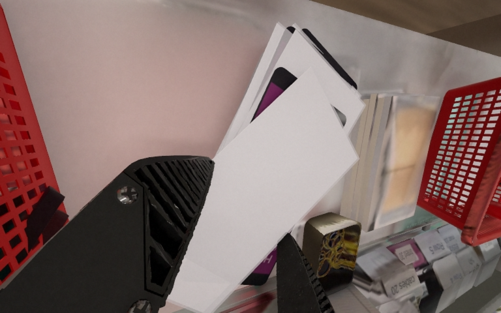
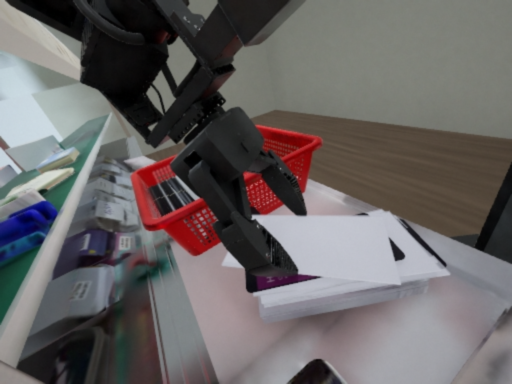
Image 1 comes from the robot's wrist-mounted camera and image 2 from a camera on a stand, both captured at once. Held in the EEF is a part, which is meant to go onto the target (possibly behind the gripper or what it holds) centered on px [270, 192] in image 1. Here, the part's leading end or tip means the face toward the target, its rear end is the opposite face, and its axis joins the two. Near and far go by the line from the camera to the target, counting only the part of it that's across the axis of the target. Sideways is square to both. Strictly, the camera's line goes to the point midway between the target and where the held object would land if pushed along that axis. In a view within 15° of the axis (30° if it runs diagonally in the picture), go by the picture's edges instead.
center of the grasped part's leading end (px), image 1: [254, 201]
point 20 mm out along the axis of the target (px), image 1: [284, 205]
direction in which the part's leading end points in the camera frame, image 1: [-0.34, -0.24, 0.91]
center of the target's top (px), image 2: [313, 247]
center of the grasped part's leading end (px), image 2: [302, 241]
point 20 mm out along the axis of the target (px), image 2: [312, 234]
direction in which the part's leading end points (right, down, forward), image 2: [0.23, 0.82, 0.52]
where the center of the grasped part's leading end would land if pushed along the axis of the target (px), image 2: [303, 243]
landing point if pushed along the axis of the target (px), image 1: [253, 199]

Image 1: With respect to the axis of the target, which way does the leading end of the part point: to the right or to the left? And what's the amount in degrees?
right, 1 degree

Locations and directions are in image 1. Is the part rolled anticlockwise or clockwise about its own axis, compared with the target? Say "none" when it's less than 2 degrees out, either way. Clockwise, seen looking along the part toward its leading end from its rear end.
clockwise

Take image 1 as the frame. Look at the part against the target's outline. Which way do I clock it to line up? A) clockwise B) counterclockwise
B

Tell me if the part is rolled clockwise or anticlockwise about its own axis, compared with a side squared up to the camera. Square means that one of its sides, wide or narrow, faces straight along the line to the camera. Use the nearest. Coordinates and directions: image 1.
anticlockwise

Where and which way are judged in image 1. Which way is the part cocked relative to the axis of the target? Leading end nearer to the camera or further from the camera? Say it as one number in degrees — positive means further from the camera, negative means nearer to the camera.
-1
